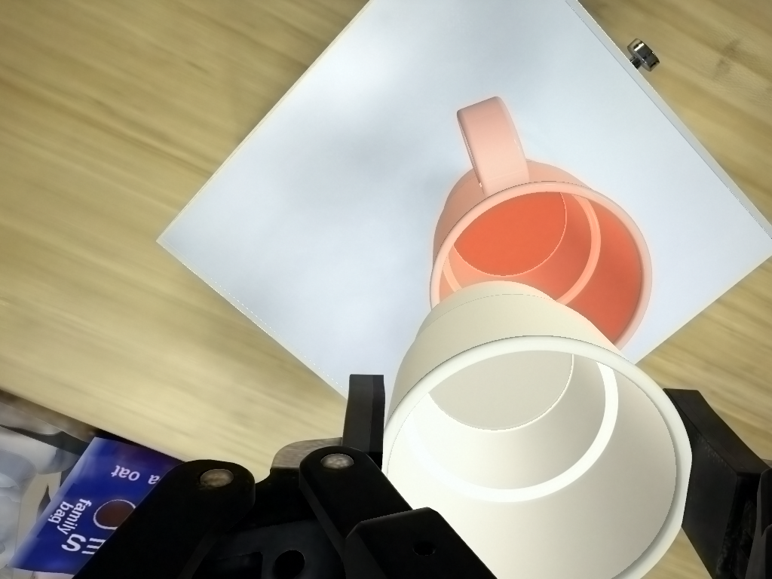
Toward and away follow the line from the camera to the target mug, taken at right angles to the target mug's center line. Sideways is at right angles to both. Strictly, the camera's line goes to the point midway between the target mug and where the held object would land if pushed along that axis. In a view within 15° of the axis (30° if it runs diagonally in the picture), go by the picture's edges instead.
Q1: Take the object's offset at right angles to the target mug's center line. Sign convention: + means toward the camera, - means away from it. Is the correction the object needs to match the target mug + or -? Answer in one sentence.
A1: The correction is +.
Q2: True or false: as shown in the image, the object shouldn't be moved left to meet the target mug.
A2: True
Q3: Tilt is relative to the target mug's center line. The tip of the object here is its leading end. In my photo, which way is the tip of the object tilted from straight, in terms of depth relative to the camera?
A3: Away from the camera
